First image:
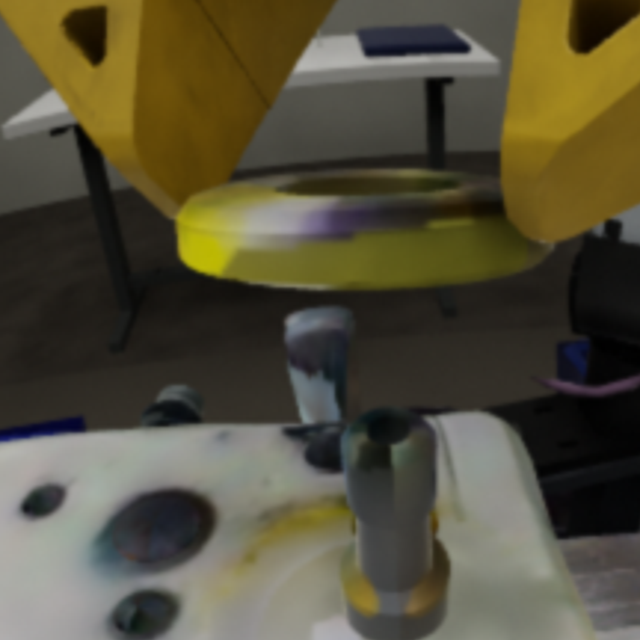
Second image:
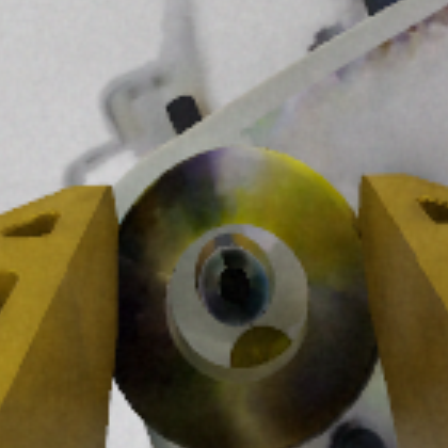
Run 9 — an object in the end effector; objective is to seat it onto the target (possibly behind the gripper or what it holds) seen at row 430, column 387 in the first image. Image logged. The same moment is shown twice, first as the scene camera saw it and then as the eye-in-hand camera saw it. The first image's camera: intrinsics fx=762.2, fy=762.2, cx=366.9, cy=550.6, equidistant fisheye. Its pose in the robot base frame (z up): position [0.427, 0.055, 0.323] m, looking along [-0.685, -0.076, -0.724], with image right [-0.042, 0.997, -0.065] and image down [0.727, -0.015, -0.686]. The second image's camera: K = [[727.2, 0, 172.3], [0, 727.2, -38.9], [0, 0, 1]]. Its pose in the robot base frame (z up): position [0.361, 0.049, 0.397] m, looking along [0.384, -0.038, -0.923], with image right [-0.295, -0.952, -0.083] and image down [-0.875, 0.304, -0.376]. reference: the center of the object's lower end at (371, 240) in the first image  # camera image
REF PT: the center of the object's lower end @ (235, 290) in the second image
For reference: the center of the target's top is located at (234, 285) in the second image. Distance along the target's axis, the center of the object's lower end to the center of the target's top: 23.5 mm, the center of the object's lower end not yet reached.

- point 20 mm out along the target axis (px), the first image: (376, 272)
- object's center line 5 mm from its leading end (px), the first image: (371, 190)
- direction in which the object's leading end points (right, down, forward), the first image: [-0.01, 0.81, 0.59]
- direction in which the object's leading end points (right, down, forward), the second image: [0.09, 0.19, 0.98]
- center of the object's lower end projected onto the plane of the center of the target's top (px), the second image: (236, 284)
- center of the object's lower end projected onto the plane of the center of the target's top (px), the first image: (384, 430)

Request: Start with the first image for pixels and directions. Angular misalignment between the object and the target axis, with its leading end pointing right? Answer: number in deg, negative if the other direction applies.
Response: -4

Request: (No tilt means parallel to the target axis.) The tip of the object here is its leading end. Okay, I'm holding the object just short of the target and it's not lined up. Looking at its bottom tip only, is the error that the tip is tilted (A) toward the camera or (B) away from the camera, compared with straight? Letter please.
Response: A

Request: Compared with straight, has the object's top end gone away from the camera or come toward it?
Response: Away

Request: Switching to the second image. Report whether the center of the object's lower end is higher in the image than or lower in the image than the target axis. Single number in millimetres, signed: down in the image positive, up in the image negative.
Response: -0.2

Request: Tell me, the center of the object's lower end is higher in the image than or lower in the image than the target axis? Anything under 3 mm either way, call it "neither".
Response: neither
